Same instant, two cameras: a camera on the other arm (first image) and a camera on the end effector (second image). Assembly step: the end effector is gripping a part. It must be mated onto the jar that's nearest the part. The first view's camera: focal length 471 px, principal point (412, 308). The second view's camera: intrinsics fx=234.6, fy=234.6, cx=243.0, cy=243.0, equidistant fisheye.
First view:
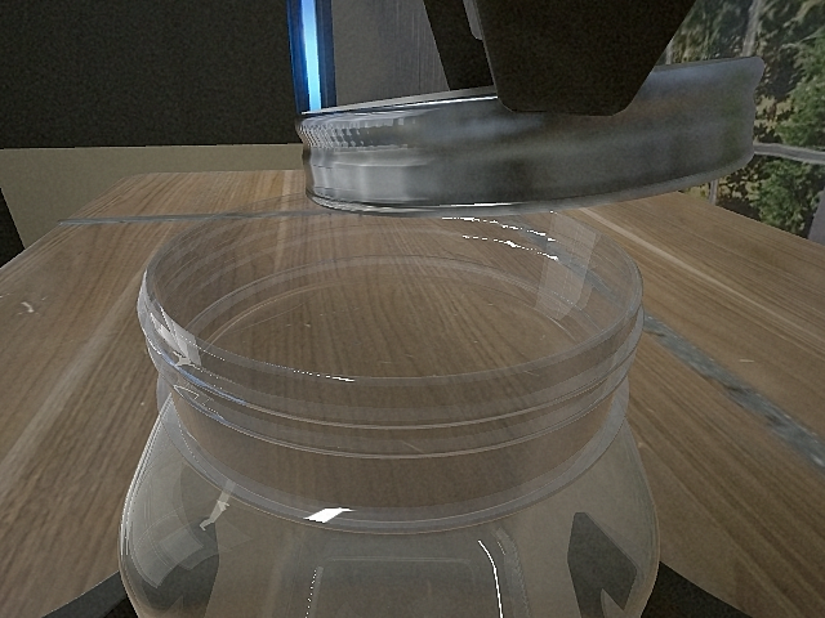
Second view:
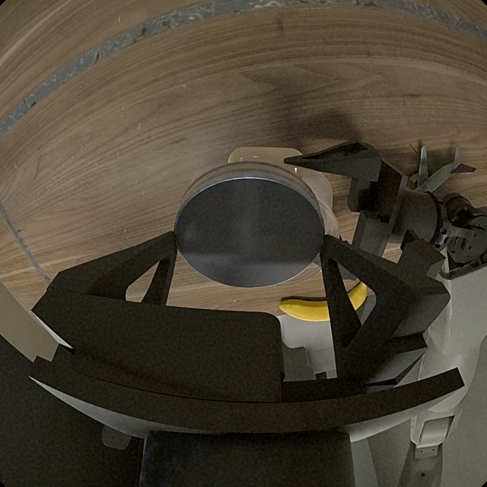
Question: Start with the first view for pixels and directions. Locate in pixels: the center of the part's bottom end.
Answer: (507, 164)

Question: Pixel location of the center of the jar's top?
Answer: (396, 242)

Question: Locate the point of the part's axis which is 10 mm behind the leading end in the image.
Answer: (506, 114)

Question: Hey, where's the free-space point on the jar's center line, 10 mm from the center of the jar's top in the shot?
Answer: (396, 184)

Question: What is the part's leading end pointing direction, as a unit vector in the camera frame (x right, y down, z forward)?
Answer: [0.12, 0.90, 0.42]

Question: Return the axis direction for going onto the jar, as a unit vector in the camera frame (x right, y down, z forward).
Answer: [-0.02, 0.88, 0.48]

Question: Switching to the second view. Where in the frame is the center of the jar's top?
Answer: (286, 248)

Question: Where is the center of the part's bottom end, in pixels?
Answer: (249, 226)

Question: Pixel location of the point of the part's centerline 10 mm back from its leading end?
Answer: (249, 238)

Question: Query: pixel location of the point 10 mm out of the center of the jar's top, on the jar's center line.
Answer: (289, 257)

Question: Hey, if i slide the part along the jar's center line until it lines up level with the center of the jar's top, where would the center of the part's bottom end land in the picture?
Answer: (248, 220)

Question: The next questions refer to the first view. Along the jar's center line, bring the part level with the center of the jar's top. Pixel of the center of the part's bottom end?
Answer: (503, 201)

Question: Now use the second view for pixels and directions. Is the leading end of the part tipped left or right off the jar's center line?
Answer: Right

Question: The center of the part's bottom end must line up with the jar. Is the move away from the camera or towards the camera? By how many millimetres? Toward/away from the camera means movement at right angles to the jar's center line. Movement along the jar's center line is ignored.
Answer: 29 mm away

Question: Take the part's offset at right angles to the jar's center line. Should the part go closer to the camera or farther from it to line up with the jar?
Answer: Farther

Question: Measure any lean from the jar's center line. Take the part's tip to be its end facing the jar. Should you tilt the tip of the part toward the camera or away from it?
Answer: away
